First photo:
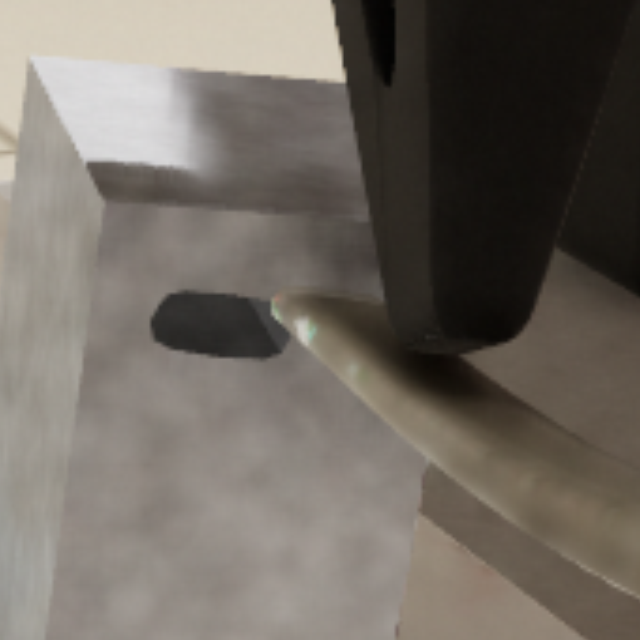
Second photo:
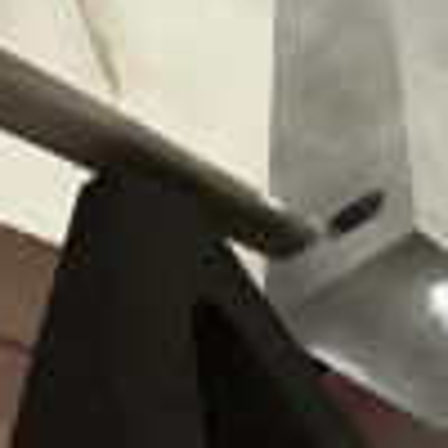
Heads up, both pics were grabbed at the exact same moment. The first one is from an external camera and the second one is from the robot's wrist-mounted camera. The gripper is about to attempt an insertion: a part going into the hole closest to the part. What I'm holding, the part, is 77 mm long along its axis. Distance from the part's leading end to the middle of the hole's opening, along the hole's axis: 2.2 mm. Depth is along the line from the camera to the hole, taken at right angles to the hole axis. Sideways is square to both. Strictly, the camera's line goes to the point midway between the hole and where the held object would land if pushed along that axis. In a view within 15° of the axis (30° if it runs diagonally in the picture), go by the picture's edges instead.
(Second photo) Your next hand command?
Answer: Swing the part's back end 7.6° toward the top of the picture and 5.0° away from the viewer, pivoting on its leading end. Move the part 6.4 mm toward the top of the picture and 1.6 mm toward the viewer. Then guide it straight in.
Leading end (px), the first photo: (326, 307)
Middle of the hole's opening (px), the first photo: (221, 325)
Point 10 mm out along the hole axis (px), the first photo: (251, 379)
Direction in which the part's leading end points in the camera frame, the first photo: [-0.19, -0.22, 0.96]
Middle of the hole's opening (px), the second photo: (354, 215)
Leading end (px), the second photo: (304, 246)
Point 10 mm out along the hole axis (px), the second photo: (295, 171)
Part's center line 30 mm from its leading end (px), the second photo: (92, 145)
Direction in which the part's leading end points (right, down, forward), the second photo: [0.74, 0.42, 0.52]
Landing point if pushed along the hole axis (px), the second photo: (317, 254)
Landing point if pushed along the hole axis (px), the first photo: (319, 296)
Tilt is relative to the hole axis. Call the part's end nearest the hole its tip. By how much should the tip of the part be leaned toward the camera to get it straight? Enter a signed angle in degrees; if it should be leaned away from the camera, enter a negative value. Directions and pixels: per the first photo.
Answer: 4.8°
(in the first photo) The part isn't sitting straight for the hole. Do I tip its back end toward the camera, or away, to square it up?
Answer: Away
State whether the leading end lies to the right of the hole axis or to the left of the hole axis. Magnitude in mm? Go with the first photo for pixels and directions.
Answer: Right, 6.3 mm
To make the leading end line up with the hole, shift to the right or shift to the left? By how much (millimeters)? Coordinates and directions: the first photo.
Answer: Left, 6.3 mm
